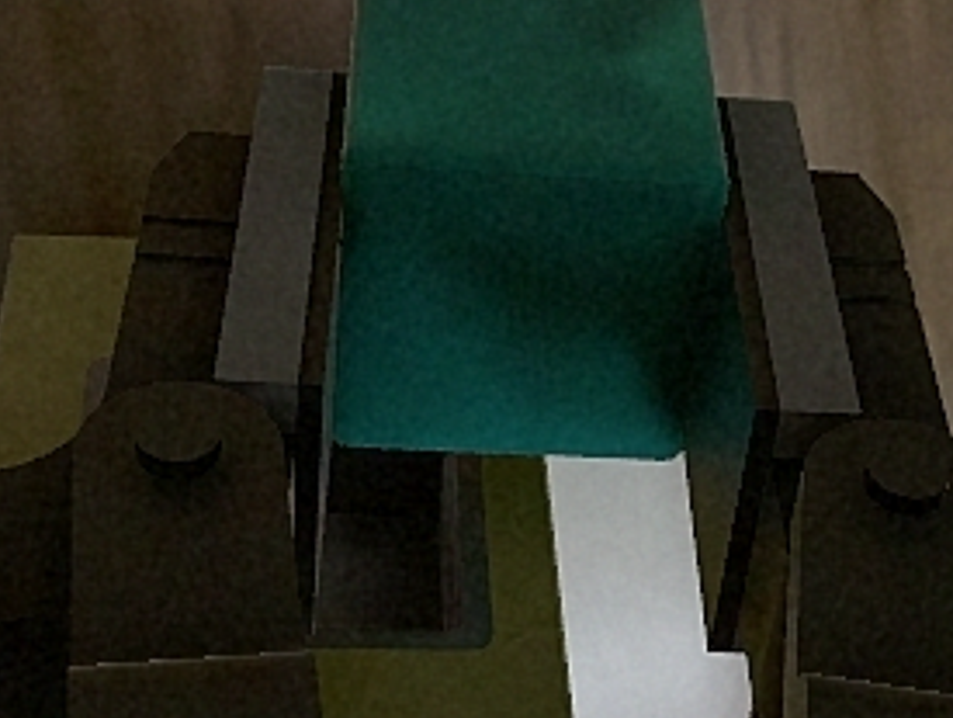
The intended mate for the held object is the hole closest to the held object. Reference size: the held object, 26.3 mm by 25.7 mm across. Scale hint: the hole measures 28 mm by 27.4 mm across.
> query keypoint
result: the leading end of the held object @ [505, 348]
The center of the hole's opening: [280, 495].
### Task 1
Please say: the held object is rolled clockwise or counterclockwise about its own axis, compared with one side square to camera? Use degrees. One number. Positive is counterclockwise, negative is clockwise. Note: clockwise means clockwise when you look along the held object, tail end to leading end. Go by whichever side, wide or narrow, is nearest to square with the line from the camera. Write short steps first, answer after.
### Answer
Across its leading end, its midline runs from [336, 339] to [672, 357]
Square to the camera, that would run from [338, 331] to [672, 365]
So it's rolled about 4° counterclockwise
Answer: +4

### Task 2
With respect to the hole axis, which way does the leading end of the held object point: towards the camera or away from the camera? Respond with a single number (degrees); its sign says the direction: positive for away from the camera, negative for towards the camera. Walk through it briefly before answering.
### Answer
If it were straight, the held object would be seen about 49° from end-on
It's seen about 50° from end-on
Its tail end leans 50 - 49 = 1° away from the camera, so its leading end points towards the camera
Answer: -1

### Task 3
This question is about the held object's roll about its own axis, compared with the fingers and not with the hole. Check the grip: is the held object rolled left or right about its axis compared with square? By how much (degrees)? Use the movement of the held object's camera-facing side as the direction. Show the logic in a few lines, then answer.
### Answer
Across its leading end, its midline runs from [336, 339] to [672, 357]
Square in the fingers, that would run from [336, 339] to [672, 357]
So it's rolled about 0°
Answer: 0 deg

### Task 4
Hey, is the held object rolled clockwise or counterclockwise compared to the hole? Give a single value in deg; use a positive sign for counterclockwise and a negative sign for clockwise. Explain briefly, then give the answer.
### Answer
Across its leading end, its midline runs from [336, 339] to [672, 357]
Matched to the hole, that would run from [336, 345] to [671, 351]
So it's rolled about 3° clockwise
Answer: -3

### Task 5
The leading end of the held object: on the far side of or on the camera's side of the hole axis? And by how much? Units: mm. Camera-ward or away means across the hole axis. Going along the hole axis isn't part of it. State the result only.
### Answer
far side, 6.8 mm

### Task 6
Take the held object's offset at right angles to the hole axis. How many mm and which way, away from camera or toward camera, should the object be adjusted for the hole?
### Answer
6.8 mm toward the camera.

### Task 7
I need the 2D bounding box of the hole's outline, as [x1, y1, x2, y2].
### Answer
[83, 372, 466, 630]

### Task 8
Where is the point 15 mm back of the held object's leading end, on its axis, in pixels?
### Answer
[521, 195]

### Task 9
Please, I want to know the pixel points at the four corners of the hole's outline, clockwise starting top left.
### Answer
[111, 372], [451, 381], [466, 630], [83, 626]

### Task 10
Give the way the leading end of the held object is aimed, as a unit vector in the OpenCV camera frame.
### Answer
[-0.10, 0.79, 0.60]

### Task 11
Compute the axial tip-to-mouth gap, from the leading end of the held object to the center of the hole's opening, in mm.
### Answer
11.2 mm

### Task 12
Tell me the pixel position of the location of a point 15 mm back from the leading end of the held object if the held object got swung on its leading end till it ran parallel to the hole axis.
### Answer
[524, 197]

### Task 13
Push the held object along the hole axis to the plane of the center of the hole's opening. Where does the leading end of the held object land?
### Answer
[492, 451]
